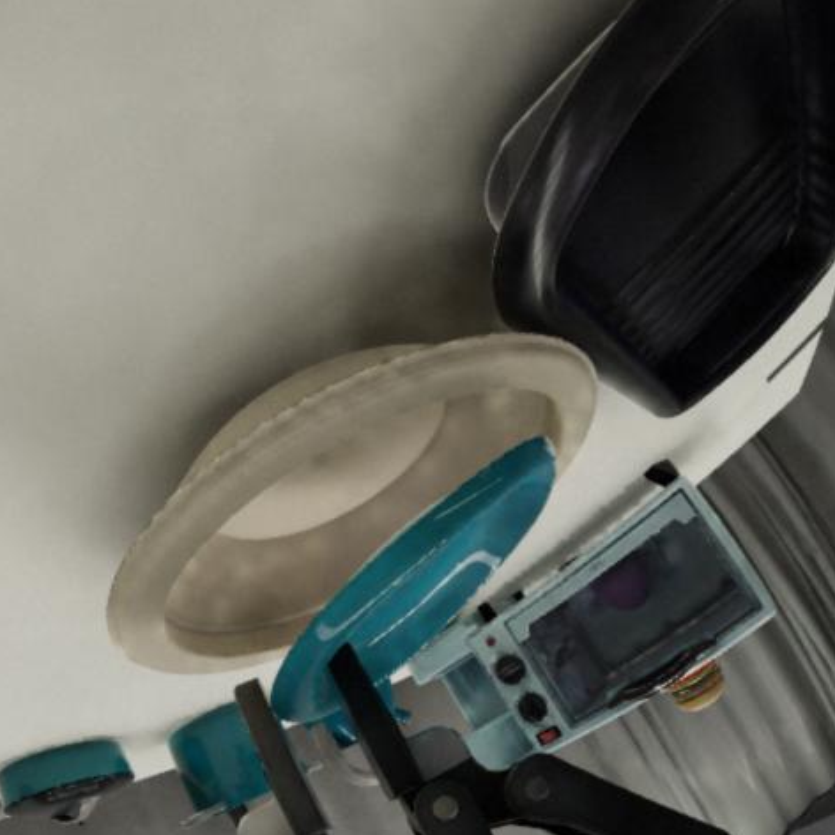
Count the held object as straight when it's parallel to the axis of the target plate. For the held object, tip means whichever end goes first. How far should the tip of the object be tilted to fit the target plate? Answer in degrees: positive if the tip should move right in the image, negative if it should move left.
+13°
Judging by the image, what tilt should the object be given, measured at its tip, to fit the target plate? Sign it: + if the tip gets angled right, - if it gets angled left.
13°
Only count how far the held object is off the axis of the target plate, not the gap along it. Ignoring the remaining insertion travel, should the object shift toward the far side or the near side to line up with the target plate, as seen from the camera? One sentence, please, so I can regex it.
It should shift toward the far side.
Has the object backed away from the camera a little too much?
No
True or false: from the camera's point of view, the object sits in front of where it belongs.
True
